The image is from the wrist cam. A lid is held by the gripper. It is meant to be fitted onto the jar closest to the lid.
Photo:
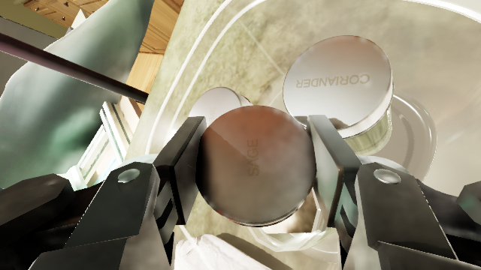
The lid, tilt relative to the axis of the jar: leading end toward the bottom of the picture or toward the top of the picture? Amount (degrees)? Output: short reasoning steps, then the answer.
Leading end at [255, 168]
10 mm back along its center line: [253, 161]
If it were straight, that would be at [241, 165]
The difference has a component of 4.8 px toward the top of the picture
At about 2.71 px/mm, that's 4.8 / 2.71 = 1.8 mm
Its tail end leans asin(1.8 / 10) = 10° that way, so its leading end points toward the bottom of the picture
Final answer: Down, 10 deg

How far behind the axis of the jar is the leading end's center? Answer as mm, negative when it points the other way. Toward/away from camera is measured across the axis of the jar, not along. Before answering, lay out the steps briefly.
Leading end at [255, 168], jar at [276, 204]
Gap along the axis ≈ 15.5 mm
Pushed straight on, it lands at [272, 171]
Its miss has a component of 5.1 px away from the viewer
Scale that way ≈ 2.02 px/mm
Offset = 5.1 / 2.02 = 2.5 mm
Final answer: 2.5

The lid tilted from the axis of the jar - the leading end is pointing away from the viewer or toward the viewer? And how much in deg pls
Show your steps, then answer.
Leading end at [255, 168]
10 mm back along its center line: [253, 161]
If it were straight, that would be at [241, 165]
The difference has a component of 9.9 px toward the viewer
At about 2.29 px/mm, that's 9.9 / 2.29 = 4.3 mm
Its tail end leans asin(4.3 / 10) = 25° that way, so its leading end points away from the viewer
Final answer: Away, 25 deg

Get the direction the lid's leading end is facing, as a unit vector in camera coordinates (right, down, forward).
[0.13, 0.40, 0.91]

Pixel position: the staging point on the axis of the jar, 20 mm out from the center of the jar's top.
[253, 206]

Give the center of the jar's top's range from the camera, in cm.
10.4 cm
